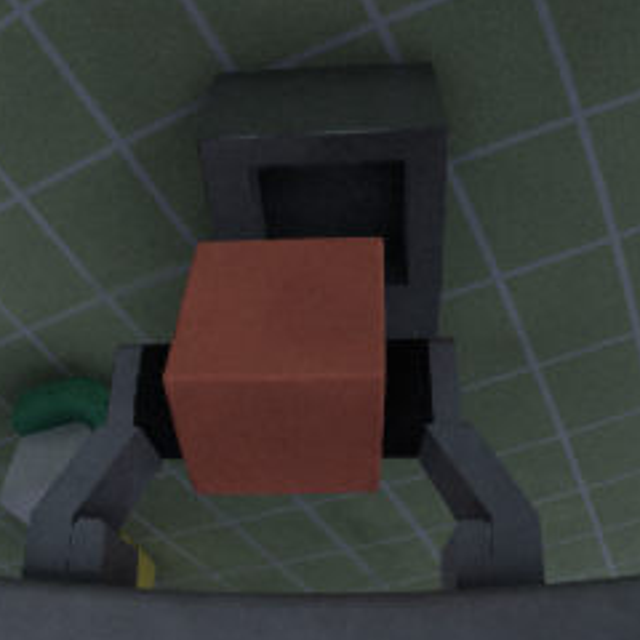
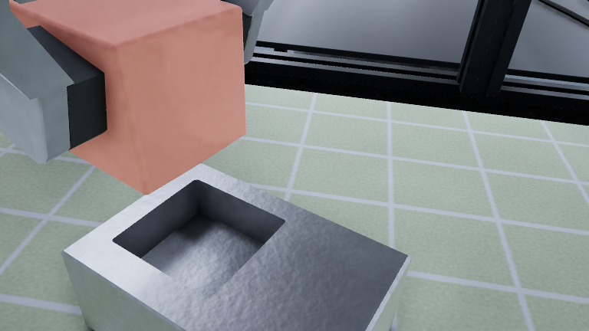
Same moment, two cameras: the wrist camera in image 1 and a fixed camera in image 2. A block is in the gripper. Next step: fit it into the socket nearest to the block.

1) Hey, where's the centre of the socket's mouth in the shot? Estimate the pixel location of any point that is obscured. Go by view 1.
(332, 228)

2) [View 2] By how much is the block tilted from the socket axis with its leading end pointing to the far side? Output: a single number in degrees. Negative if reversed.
1

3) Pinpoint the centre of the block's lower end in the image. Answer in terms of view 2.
(151, 136)

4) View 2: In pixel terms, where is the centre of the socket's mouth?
(201, 230)

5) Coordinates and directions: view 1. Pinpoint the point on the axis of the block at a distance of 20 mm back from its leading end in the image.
(289, 383)

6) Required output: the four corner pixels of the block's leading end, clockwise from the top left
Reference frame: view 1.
(196, 238), (383, 236), (378, 363), (219, 363)

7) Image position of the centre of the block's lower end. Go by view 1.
(294, 305)

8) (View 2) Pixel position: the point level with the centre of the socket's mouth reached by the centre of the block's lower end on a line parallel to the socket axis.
(165, 233)

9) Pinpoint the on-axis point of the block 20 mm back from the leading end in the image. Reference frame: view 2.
(140, 63)

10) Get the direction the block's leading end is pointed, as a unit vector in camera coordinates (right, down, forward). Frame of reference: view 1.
[0.04, -0.69, 0.72]

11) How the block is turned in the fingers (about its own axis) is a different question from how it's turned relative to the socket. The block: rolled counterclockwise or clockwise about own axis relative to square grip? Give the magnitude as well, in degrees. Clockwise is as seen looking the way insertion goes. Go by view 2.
clockwise, 1°

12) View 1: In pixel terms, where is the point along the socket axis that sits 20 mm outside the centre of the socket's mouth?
(332, 284)

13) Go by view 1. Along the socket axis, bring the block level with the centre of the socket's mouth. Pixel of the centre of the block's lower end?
(299, 204)

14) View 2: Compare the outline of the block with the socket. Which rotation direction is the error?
Clockwise

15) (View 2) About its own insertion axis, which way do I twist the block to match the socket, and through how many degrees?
Counterclockwise, through 2 degrees.

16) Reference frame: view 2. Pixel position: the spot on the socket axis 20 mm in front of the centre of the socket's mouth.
(197, 177)
